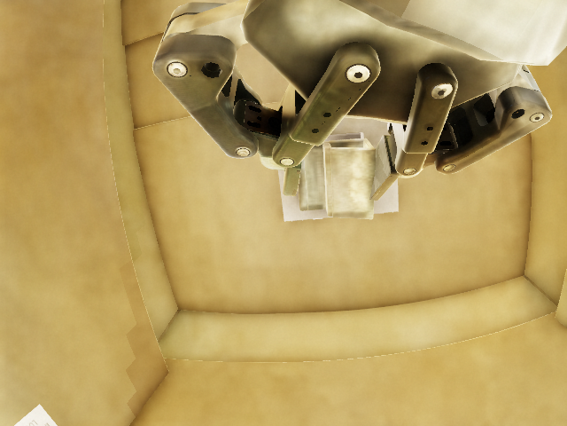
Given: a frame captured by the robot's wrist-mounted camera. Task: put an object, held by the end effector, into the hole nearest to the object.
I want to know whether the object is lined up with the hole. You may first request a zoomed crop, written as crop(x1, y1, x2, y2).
crop(240, 80, 400, 240)
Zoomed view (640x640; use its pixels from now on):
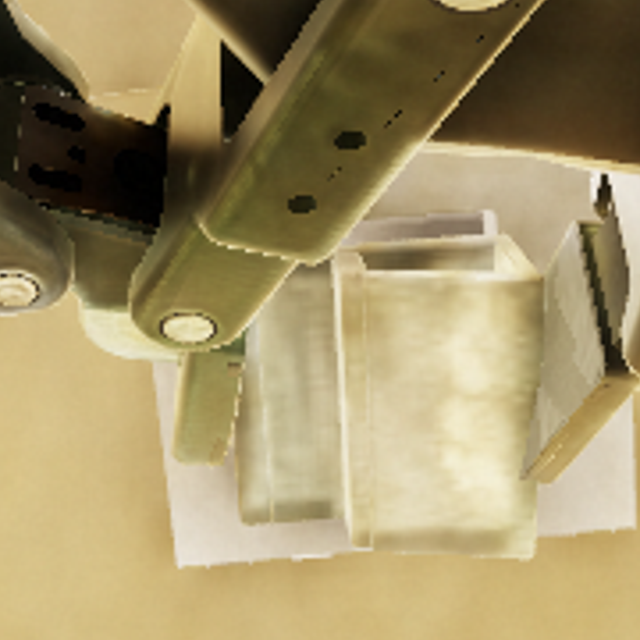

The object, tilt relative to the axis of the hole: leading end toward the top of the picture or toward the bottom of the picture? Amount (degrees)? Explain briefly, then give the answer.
Leading end at (369, 379)
10 mm back along its center line: (379, 409)
If it were straight, that would be at (374, 390)
The difference has a component of 18.8 px toward the bottom of the picture
At about 7.04 px/mm, that's 18.8 / 7.04 = 2.7 mm
Its tail end leans asin(2.7 / 10) = 16° that way, so its leading end points toward the top of the picture
Answer: 16 degrees up

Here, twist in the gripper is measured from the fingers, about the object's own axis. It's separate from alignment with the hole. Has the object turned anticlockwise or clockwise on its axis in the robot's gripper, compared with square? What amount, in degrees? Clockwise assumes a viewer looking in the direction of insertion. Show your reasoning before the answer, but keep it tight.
Across its leading end, its midline runs from (228, 391) to (507, 368)
Square in the fingers, that would run from (228, 370) to (505, 389)
So it's rolled about 10° anticlockwise
Answer: 10 degrees anticlockwise

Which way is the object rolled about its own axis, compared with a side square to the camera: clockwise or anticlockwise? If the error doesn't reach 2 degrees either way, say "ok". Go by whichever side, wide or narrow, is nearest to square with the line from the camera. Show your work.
Across its leading end, its midline runs from (228, 391) to (507, 368)
Square to the camera, that would run from (235, 423) to (503, 336)
So it's rolled about 15° clockwise
Answer: Clockwise

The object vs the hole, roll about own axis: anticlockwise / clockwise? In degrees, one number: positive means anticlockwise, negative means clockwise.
-1

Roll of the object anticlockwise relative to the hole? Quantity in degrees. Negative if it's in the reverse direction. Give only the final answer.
-1

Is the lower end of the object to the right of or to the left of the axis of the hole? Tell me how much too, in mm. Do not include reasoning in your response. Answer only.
2.1 mm left

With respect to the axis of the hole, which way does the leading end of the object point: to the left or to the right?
Left

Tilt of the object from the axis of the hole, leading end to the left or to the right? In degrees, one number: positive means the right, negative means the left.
-5
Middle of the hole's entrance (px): (374, 356)
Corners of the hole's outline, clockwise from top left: (227, 233), (494, 210), (512, 477), (255, 499)
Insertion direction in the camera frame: [0.09, -0.29, 0.95]
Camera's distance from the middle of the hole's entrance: 19.4 cm
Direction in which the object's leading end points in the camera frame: [0.01, -0.53, 0.85]
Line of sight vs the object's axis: 26 degrees

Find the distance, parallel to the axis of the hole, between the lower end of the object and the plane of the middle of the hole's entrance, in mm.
Can't tell exactly from nearly end-on: roughly 9 to 30 mm. A look from the side would help.
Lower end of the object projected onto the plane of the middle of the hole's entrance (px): (361, 361)
